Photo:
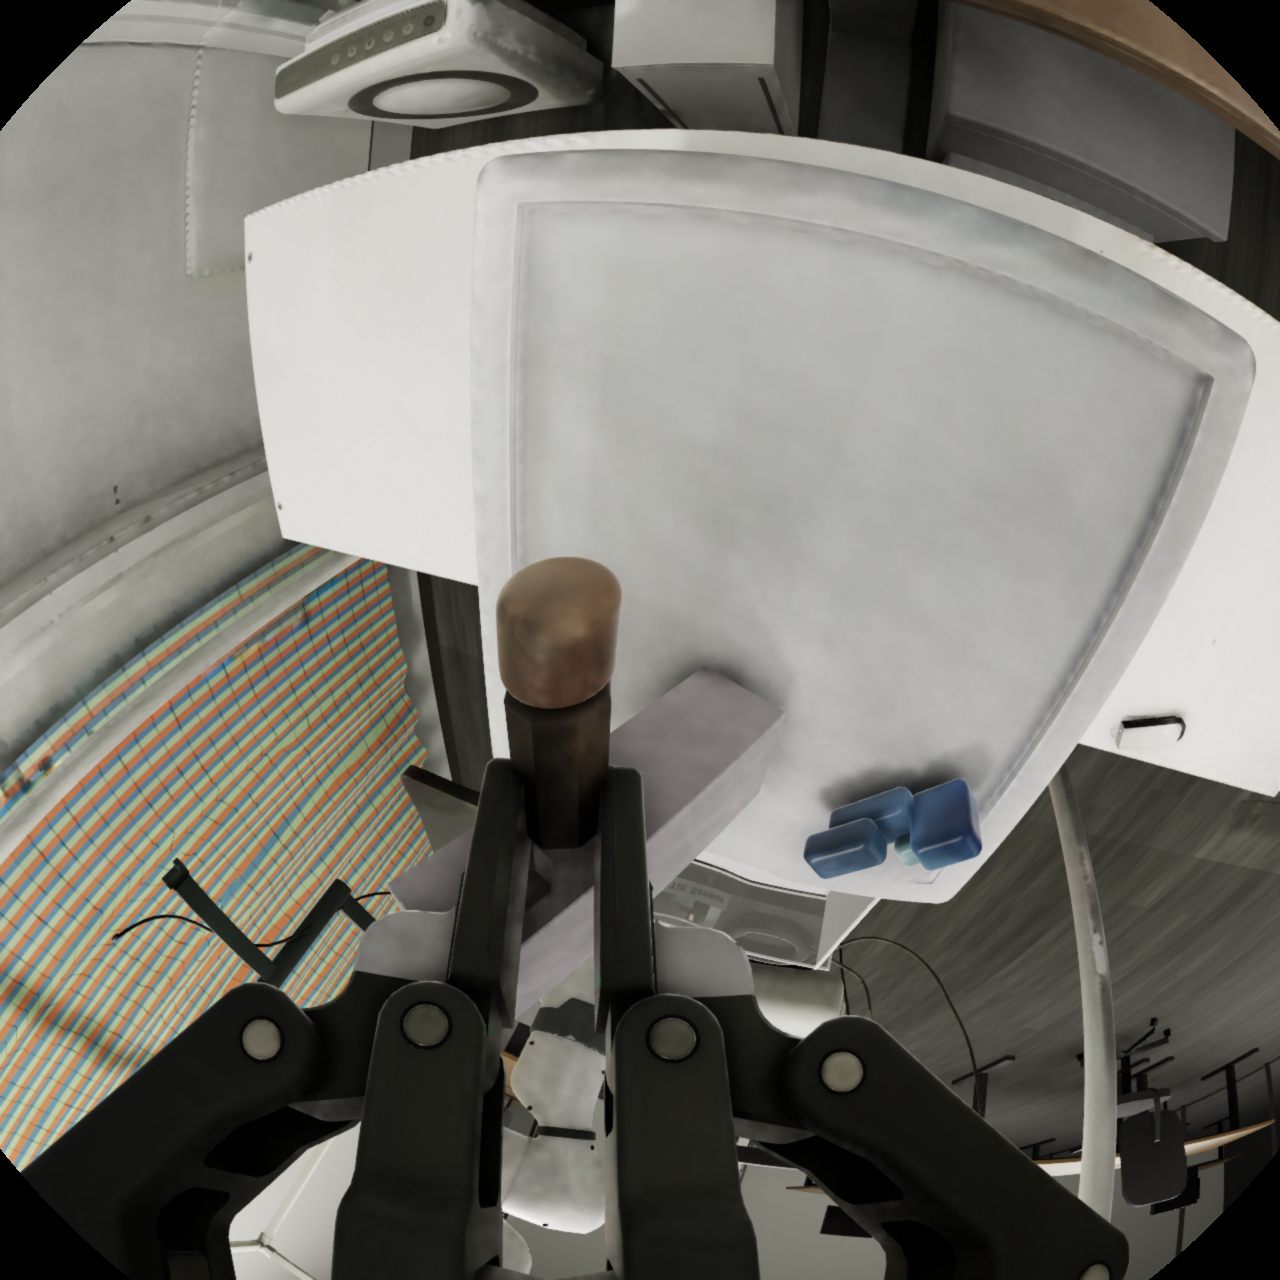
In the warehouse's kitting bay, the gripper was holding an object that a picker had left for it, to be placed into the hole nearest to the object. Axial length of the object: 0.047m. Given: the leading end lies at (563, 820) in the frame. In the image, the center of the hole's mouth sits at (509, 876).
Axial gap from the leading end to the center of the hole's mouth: 10.4 mm
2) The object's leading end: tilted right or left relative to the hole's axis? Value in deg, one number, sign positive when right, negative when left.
1
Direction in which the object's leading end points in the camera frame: [-0.06, 0.81, 0.58]
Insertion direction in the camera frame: [-0.07, 0.81, 0.58]
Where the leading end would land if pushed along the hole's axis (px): (565, 852)
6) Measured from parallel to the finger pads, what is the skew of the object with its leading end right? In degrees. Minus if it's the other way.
3
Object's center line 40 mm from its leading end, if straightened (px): (558, 629)
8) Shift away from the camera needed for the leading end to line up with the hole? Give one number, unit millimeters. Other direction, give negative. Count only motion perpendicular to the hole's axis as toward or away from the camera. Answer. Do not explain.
-4.0
